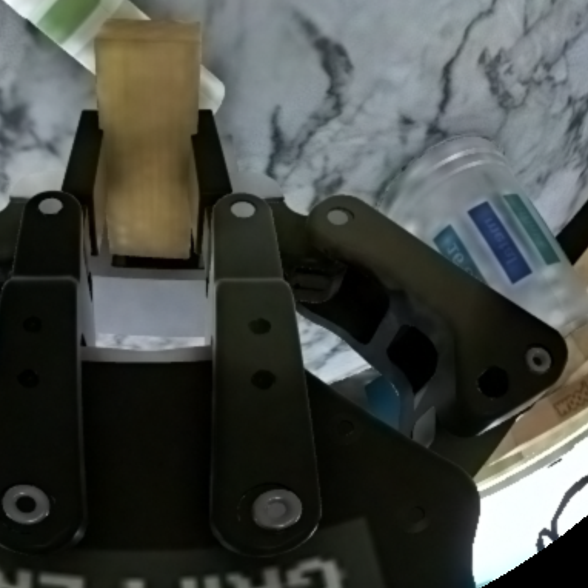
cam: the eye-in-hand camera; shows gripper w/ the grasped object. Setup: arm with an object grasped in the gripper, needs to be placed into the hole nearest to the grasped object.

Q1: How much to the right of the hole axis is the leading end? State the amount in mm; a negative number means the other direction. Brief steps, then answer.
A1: Leading end at (151, 241), hole at (160, 247)
Gap along the axis ≈ 3.1 mm
Pushed straight in, it lands at (151, 247)
Its miss has a component of 9.2 px left
Scale that way ≈ 3.02 px/mm
Offset = 9.2 / 3.02 = 3.0 mm
Final answer: -3.0

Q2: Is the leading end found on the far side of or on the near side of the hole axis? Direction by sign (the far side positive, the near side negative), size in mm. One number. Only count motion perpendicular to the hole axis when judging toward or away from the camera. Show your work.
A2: Leading end at (151, 241), hole at (160, 247)
Gap along the axis ≈ 3.1 mm
Pushed straight in, it lands at (151, 247)
Its miss has a component of 0.3 px to the far side
Scale that way ≈ 2.17 px/mm
Offset = 0.3 / 2.17 = 0.1 mm
Final answer: 0.1

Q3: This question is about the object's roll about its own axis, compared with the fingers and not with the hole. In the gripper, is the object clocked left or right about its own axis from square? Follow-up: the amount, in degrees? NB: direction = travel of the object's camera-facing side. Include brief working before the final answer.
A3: Across its leading end, its midline runs from (113, 238) to (189, 243)
Square in the fingers, that would run from (112, 241) to (189, 240)
So it's rolled about 5° left
Final answer: Left, 5°

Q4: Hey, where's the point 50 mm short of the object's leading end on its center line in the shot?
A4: (150, 114)

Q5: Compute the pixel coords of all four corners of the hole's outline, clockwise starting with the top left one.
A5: (121, 227), (201, 229), (203, 267), (116, 264)

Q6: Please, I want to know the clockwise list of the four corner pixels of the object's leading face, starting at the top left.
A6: (116, 223), (190, 227), (189, 259), (109, 254)

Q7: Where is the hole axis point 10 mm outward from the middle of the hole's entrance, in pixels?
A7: (160, 227)

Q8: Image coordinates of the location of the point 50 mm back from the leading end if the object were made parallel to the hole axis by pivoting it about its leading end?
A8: (148, 114)
